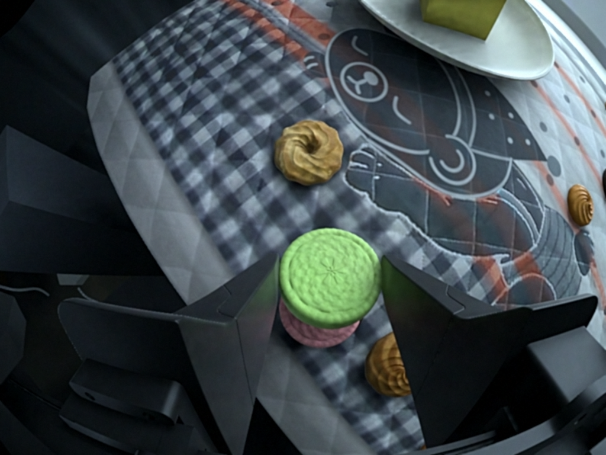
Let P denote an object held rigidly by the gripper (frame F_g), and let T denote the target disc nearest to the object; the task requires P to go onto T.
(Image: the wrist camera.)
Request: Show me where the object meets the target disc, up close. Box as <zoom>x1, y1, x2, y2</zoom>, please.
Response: <zoom>200, 150, 420, 370</zoom>
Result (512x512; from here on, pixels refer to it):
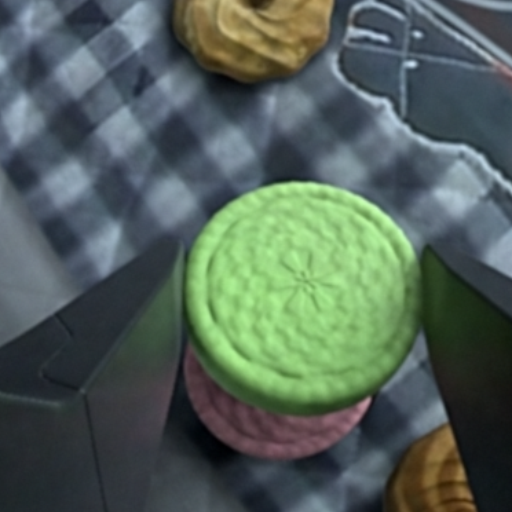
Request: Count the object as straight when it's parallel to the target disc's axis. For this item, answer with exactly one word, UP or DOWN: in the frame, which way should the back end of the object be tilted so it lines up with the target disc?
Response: DOWN
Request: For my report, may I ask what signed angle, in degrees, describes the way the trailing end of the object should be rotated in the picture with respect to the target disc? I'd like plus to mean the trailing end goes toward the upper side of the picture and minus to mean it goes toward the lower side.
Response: -25°
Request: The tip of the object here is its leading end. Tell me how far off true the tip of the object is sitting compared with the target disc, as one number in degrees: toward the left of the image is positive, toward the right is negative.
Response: 4°
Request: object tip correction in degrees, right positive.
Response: 4
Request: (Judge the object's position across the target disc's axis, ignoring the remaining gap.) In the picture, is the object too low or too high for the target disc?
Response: It's too high in the picture.
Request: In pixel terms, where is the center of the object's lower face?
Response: (300, 305)
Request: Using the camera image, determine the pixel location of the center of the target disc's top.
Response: (280, 369)
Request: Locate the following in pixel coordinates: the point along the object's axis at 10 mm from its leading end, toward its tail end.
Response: (306, 281)
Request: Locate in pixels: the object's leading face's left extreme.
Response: (184, 302)
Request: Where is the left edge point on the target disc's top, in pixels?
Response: (184, 368)
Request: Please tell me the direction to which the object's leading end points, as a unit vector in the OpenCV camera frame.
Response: [-0.01, 0.56, 0.83]
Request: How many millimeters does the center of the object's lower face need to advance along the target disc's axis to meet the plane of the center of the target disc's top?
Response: Hard to tell when looking along the axis: about 10 to 24 mm. A look from the side would settle it.
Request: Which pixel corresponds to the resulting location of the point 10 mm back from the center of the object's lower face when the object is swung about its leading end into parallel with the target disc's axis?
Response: (302, 307)
